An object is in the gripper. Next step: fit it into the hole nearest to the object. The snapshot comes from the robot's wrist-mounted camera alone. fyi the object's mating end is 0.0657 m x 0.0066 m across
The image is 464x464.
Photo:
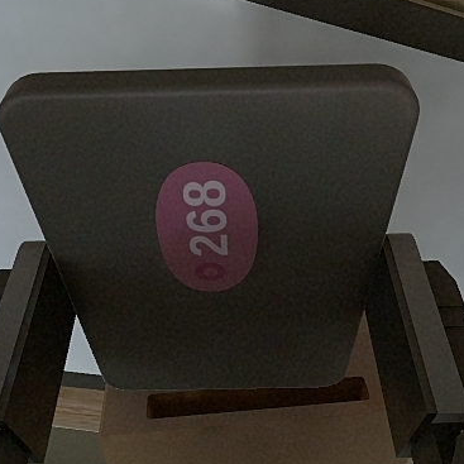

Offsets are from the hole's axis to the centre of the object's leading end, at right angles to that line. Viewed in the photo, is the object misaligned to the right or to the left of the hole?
Left
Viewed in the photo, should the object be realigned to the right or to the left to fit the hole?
Right
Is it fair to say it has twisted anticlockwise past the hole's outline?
No
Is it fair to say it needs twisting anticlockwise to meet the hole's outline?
Yes
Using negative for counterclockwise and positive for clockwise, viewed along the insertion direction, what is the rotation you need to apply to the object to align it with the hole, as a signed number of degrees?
-4°
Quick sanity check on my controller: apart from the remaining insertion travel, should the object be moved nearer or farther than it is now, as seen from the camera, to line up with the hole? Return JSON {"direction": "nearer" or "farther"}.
{"direction": "farther"}
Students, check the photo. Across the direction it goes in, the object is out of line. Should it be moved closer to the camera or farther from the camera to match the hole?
Farther
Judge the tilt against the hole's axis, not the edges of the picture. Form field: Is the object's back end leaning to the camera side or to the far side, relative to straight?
The back end leans 9° to the camera side.
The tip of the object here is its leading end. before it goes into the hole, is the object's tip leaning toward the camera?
no
